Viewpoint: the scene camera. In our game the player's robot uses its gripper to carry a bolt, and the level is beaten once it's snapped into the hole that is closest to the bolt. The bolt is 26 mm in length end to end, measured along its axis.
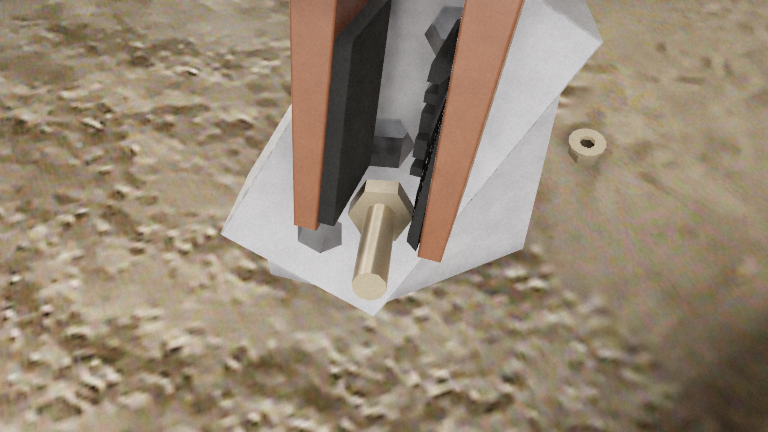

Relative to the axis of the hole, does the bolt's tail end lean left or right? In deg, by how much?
0°
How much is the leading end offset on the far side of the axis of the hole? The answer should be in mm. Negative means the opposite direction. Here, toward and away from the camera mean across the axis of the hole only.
-3.5
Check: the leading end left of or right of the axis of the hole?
right
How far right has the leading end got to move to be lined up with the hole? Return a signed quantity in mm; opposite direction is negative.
-2.1
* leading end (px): [382, 204]
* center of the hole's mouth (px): [383, 143]
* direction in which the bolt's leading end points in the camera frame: [0.08, -0.54, 0.84]
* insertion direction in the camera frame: [0.09, -0.54, 0.84]
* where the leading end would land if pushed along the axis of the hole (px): [394, 131]
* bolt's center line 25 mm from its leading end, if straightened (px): [368, 282]
